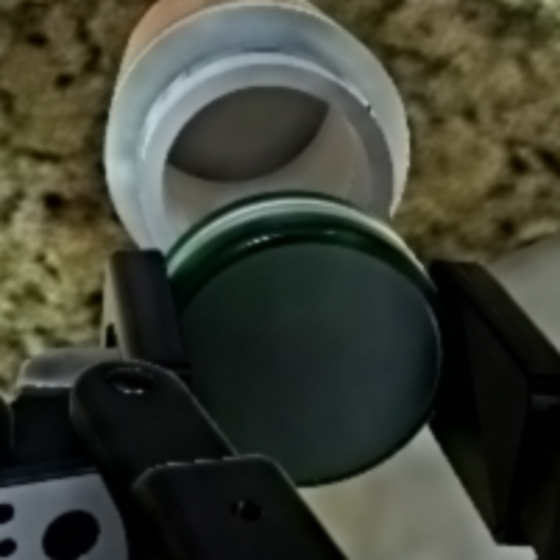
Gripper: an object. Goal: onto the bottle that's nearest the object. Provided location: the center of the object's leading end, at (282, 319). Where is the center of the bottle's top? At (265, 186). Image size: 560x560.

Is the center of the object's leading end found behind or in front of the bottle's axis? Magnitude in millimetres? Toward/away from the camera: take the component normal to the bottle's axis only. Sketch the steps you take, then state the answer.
Leading end at (282, 319), bottle at (265, 186)
Gap along the axis ≈ 13.5 mm
Pushed straight on, it lands at (274, 288)
Its miss has a component of 100.0 px away from the viewer
Scale that way ≈ 6.32 px/mm
Offset = 100.0 / 6.32 = 15.8 mm
Answer: Behind, 15.8 mm

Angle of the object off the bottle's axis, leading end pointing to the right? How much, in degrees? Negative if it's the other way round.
-3

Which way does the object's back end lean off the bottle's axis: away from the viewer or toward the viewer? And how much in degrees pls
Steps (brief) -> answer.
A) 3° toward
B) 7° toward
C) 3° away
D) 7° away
Leading end at (282, 319)
10 mm back along its center line: (296, 352)
If it were straight, that would be at (290, 344)
The difference has a component of 9.1 px away from the viewer
At about 7.03 px/mm, that's 9.1 / 7.03 = 1.3 mm
Its back end leans asin(1.3 / 10) = 7° that way, so its leading end points toward the viewer
Answer: D

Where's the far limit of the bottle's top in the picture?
(300, 301)

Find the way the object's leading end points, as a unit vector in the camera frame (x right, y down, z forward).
[0.04, -0.33, 0.94]

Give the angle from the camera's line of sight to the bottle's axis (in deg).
15°
